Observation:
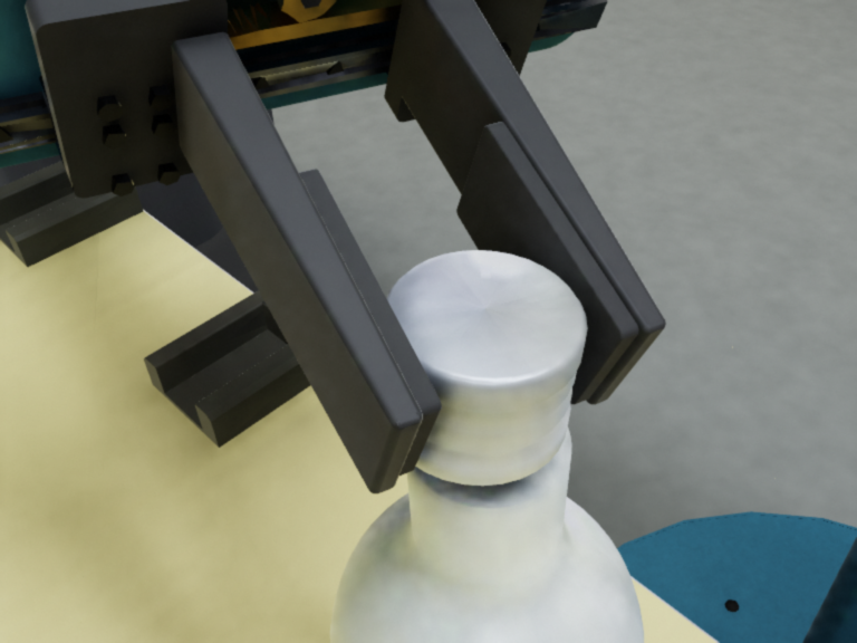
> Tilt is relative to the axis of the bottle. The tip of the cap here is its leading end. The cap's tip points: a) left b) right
a
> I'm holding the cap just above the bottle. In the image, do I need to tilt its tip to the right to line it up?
Yes
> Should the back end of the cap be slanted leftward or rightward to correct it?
It should be slanted leftward.
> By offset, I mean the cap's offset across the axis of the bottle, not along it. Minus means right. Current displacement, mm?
2.1 mm
